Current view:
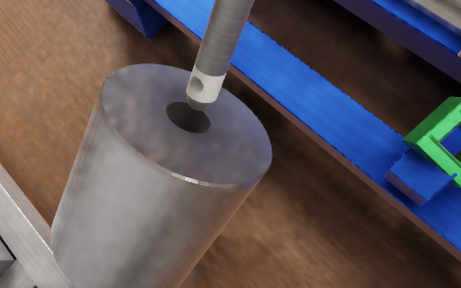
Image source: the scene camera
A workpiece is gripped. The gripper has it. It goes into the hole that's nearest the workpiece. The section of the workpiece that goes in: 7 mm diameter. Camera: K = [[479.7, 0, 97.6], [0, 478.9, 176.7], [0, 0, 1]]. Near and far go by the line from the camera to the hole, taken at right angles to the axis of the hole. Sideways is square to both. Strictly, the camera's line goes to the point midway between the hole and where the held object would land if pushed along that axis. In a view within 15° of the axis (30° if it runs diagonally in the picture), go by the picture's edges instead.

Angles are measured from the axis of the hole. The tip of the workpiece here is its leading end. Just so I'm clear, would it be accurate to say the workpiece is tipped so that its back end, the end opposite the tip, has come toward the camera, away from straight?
Yes
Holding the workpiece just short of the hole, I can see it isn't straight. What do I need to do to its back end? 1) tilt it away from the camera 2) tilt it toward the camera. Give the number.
1
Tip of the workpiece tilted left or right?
Right
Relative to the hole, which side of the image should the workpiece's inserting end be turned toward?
Left
